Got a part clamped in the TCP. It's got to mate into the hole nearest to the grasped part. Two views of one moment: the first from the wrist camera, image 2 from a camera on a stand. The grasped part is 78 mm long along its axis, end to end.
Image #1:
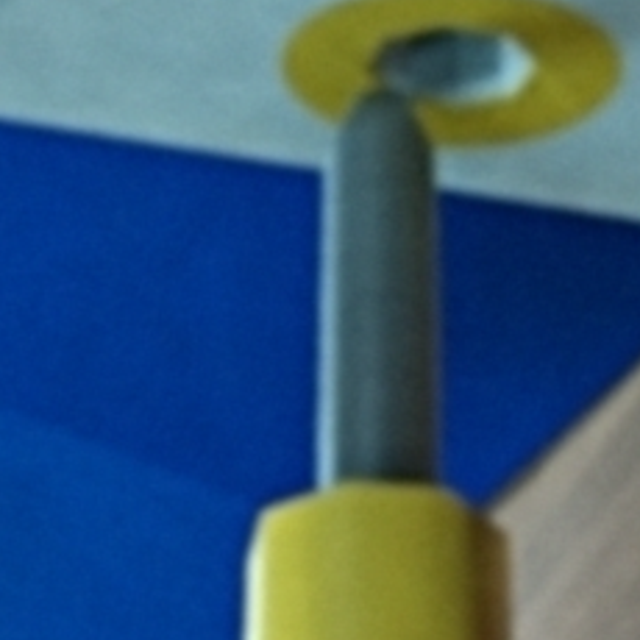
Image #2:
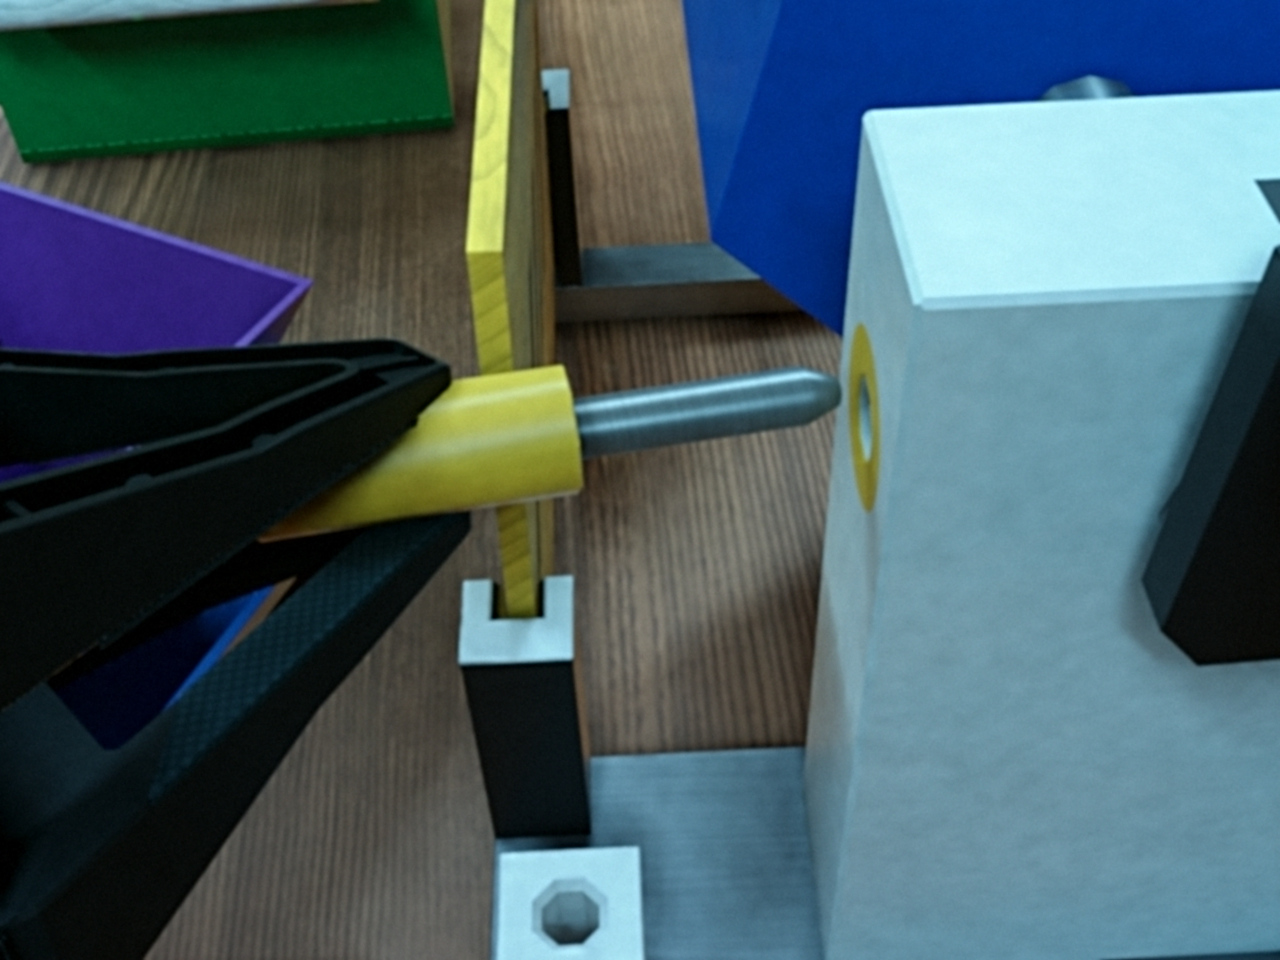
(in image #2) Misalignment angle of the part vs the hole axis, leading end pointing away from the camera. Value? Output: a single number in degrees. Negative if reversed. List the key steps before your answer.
If it were straight, the part would be seen about 82° from end-on
It's seen about 74° from end-on
Its tail end leans 82 - 74 = 8° closer to the camera, so its leading end points farther from the camera
Answer: 8
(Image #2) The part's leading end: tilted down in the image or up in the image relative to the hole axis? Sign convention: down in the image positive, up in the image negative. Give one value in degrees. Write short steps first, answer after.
Leading end at (838, 390)
50 mm back along its center line: (466, 445)
If it were straight, that would be at (465, 410)
The difference has a component of 35.1 px down in the image
At about 7.61 px/mm, that's 35.1 / 7.61 = 4.6 mm
Its tail end leans asin(4.6 / 50) = 5° that way, so its leading end points up in the image
Answer: -5
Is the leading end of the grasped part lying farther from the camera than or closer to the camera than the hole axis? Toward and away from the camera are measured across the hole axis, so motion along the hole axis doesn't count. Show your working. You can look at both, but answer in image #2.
Image #2: leading end at (838, 390), hole at (863, 417)
Image #1: leading end at (381, 101), hole at (451, 70)
Let g be the gap along the axis, d the offset away from image #2's camera, and s the offset downward in image #2
s ≈ -3.8 mm
In image #2 it looks 3.1 mm out along the axis: 0.99 g + 0.16 d = 3.1
In image #1 it looks -5.1 mm across the axis (right is positive): 0.44 d + 0.9 s = -5.1
Solving: g = 3.7 mm, d = -3.8 mm
Answer: Closer
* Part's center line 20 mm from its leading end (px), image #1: (380, 331)
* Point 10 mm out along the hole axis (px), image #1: (449, 188)
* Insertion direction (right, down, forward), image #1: [0.03, -0.85, 0.53]
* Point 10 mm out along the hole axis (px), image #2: (790, 421)
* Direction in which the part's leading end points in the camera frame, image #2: [0.98, -0.15, 0.13]
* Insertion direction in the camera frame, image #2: [1.00, -0.05, 0.01]
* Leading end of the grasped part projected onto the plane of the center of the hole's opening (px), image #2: (867, 389)
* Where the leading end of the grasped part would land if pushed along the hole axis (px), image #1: (383, 57)
